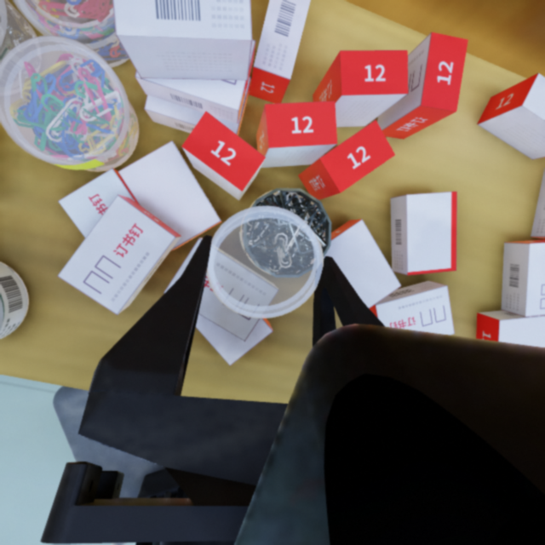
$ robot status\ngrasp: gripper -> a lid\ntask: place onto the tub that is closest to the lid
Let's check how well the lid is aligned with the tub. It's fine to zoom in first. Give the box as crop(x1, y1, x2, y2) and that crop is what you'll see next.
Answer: crop(130, 130, 400, 400)
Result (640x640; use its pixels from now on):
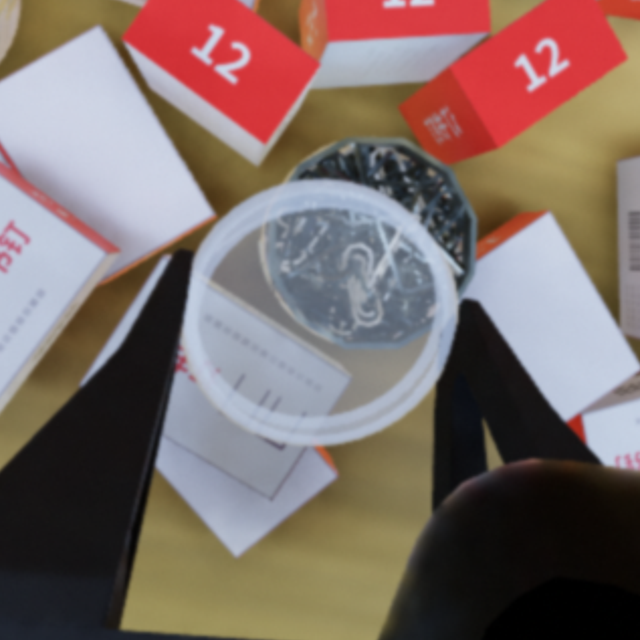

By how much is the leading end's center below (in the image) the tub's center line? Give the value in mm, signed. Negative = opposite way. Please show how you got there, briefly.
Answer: Leading end at [318, 312], tub at [374, 244]
Gap along the axis ≈ 15.6 mm
Pushed straight on, it lands at [311, 305]
Its miss has a component of 60.3 px down in the image
Scale that way ≈ 4.39 px/mm
Offset = 60.3 / 4.39 = 13.7 mm
Answer: 13.7

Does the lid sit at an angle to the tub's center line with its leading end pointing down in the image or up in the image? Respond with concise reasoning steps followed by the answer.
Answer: Leading end at [318, 312]
10 mm back along its center line: [323, 331]
If it were straight, that would be at [323, 317]
The difference has a component of 14.1 px down in the image
At about 5.09 px/mm, that's 14.1 / 5.09 = 2.8 mm
Its tail end leans asin(2.8 / 10) = 16° that way, so its leading end points up in the image
Answer: up

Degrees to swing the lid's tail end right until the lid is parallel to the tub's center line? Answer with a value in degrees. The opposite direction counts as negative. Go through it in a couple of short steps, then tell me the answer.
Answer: Leading end at [318, 312]
10 mm back along its center line: [323, 331]
If it were straight, that would be at [323, 317]
The difference has a component of 0.1 px right
At about 5.09 px/mm, that's 0.1 / 5.09 = 0.0 mm
Its tail end leans asin(0.0 / 10) = 0° that way
Answer: 0

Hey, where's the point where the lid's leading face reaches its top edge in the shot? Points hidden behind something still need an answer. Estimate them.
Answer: [322, 178]

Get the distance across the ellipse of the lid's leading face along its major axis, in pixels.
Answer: 267 px

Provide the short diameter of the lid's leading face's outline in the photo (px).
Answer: 246 px

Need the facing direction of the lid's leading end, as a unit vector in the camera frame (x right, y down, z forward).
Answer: [-0.13, -0.40, 0.91]
